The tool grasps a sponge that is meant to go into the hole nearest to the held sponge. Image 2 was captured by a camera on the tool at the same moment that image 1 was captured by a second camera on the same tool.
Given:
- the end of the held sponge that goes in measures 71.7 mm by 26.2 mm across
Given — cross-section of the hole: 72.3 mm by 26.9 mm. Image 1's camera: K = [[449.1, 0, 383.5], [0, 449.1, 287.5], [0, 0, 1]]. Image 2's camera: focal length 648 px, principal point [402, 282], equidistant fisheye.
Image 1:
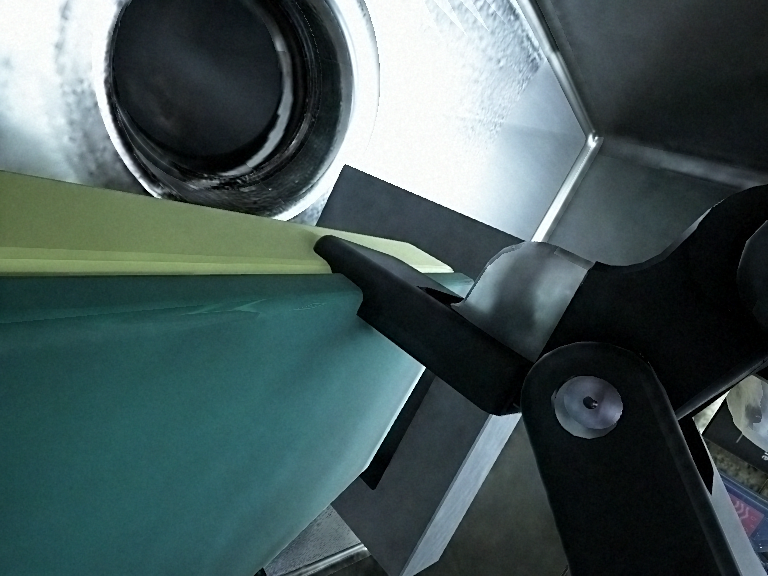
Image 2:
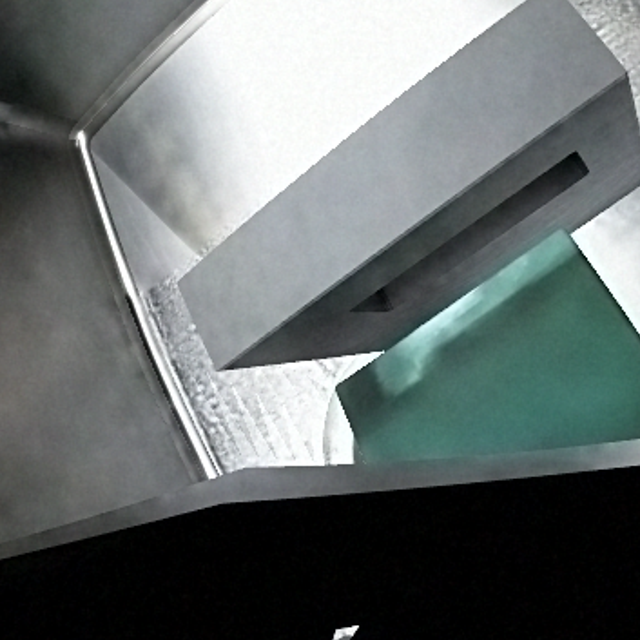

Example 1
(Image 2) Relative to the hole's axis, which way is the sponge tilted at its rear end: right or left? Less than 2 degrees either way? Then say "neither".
neither
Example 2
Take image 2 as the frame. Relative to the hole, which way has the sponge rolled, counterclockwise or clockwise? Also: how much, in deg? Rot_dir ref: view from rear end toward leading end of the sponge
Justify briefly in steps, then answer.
Across its leading end, its midline runs from [358, 395] to [575, 243]
Matched to the hole, that would run from [363, 397] to [572, 240]
So it's rolled about 3° clockwise
Answer: 3 degrees clockwise
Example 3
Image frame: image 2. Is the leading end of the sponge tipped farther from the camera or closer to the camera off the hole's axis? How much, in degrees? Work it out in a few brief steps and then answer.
If it were straight, the sponge would be seen about 81° from end-on
It's seen about 62° from end-on
Its rear end leans 81 - 62 = 19° closer to the camera, so its leading end points farther from the camera
Answer: 19 degrees farther
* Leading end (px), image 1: [387, 356]
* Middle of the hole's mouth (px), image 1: [393, 384]
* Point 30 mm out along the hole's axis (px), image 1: [337, 384]
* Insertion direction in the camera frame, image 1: [0.60, 0.17, 0.78]
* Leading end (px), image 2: [462, 323]
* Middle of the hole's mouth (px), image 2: [472, 240]
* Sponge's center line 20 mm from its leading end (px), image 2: [497, 386]
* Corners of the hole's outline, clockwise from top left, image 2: [346, 312], [576, 149], [590, 172], [389, 312]
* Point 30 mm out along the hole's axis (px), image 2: [531, 336]
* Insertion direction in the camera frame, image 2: [-0.49, -0.84, 0.25]
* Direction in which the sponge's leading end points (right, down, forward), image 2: [-0.38, -0.74, 0.55]
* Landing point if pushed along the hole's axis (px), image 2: [428, 266]
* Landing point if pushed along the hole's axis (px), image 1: [416, 359]
